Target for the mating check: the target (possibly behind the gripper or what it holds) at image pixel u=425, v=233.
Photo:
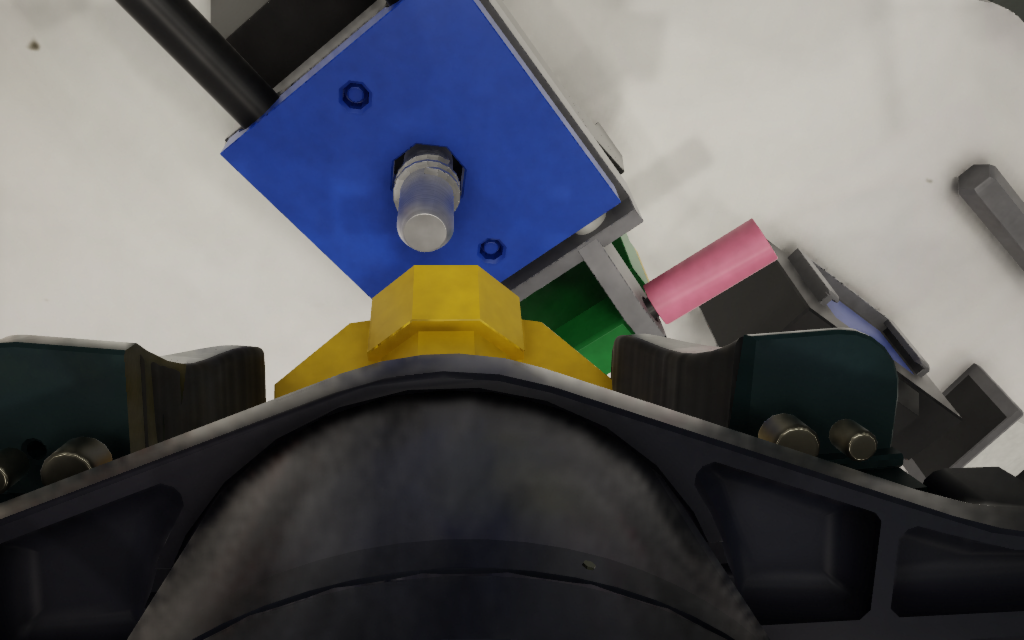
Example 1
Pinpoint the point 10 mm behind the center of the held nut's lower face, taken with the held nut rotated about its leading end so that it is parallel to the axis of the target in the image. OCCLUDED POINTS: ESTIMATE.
(446, 342)

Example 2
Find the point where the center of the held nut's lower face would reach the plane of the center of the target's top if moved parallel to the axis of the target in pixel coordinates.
(446, 241)

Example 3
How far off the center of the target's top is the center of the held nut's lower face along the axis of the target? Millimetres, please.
37 mm

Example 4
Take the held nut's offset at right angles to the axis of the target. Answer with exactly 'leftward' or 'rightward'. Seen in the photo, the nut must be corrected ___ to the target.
leftward

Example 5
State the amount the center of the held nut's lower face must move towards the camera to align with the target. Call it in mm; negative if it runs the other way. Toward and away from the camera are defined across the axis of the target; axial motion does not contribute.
+2

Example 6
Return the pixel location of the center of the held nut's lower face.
(446, 317)

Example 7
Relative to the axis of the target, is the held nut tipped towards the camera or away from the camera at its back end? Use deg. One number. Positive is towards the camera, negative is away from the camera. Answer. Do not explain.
-10

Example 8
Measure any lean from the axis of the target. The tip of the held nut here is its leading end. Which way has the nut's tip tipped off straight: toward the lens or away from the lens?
Toward the lens, by 10°.

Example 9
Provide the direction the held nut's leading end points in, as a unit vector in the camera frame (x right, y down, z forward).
[-0.06, -0.71, 0.71]
